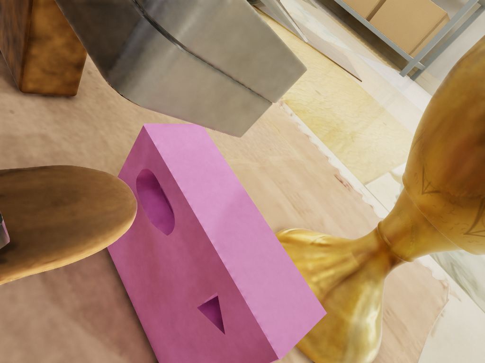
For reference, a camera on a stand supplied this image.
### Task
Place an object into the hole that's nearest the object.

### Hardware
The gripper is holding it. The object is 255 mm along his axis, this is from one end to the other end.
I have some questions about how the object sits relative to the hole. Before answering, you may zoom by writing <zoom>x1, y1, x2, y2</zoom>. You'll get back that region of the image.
<zoom>0, 50, 230, 280</zoom>
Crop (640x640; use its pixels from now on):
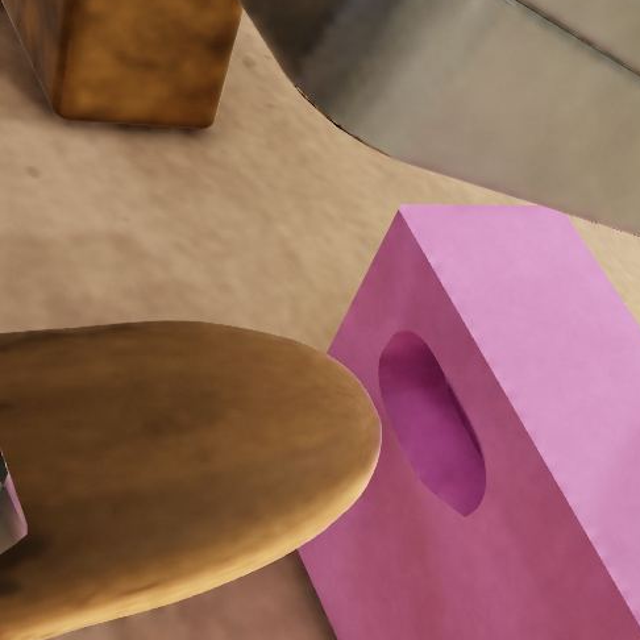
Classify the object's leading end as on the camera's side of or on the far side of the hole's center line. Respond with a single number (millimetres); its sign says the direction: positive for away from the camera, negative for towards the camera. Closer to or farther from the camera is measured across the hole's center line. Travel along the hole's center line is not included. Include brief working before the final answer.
Leading end at (370, 414), hole at (428, 424)
Gap along the axis ≈ 9.1 mm
Pushed straight in, it lands at (422, 404)
Its miss has a component of 1.9 px away from the camera
Scale that way ≈ 3.42 px/mm
Offset = 1.9 / 3.42 = 0.6 mm
Answer: 0.6
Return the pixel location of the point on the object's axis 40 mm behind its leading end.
(58, 477)
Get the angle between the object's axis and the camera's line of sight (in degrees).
62°
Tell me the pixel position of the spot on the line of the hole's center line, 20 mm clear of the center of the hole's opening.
(306, 450)
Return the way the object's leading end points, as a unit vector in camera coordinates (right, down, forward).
[0.66, -0.14, 0.74]
